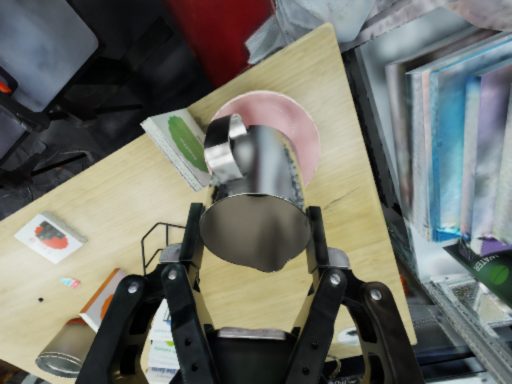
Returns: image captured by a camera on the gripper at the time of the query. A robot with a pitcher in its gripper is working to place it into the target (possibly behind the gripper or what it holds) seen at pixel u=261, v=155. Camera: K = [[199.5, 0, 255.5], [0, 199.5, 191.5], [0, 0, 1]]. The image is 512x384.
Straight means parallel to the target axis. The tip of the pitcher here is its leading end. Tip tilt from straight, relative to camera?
11° toward the camera.
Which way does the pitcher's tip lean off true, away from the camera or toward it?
Toward
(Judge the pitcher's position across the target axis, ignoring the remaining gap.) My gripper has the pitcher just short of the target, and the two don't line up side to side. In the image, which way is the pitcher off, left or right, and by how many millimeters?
Left, 3.9 mm
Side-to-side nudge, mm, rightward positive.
3.9 mm
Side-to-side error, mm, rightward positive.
-3.9 mm
